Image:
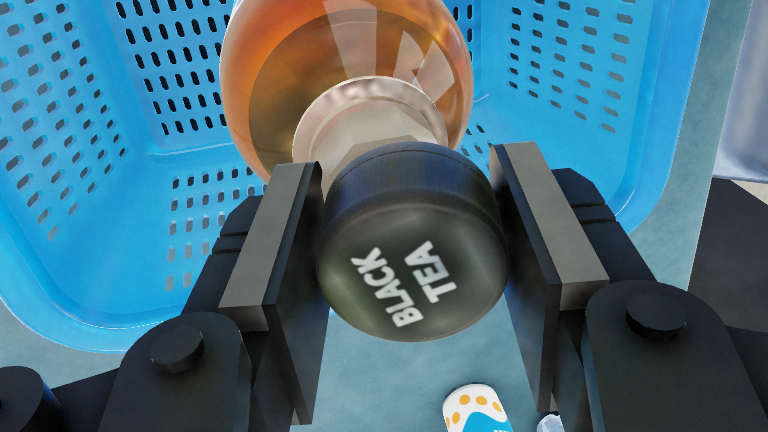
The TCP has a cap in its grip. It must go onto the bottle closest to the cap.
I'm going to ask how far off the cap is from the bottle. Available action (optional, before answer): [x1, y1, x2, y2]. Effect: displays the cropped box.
[270, 40, 590, 360]
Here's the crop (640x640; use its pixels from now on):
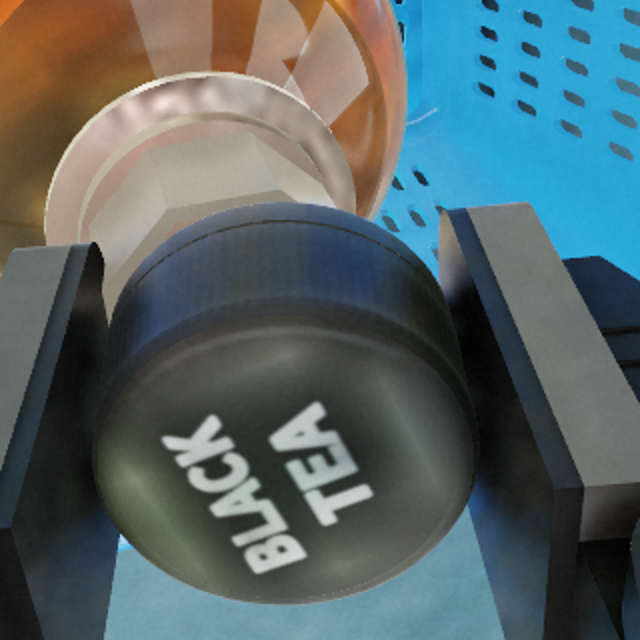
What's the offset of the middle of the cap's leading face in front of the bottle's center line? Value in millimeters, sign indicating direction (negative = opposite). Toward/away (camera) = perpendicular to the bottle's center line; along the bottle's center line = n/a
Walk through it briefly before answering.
Leading end at (280, 356), bottle at (236, 316)
Gap along the axis ≈ 3.8 mm
Pushed straight on, it lands at (270, 333)
Its miss has a component of 28.4 px away from the viewer
Scale that way ≈ 9.33 px/mm
Offset = 28.4 / 9.33 = 3.0 mm
Answer: -3.0
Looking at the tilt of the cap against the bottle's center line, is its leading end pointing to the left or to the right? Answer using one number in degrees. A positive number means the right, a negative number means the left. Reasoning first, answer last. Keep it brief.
Leading end at (280, 356)
10 mm back along its center line: (282, 427)
If it were straight, that would be at (308, 424)
The difference has a component of 24.9 px to the left
At about 12.62 px/mm, that's 24.9 / 12.62 = 2.0 mm
Its rear end leans asin(2.0 / 10) = 12° that way, so its leading end points to the right
Answer: 12
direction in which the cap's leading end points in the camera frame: [0.02, -0.56, 0.83]
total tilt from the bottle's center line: 12 degrees
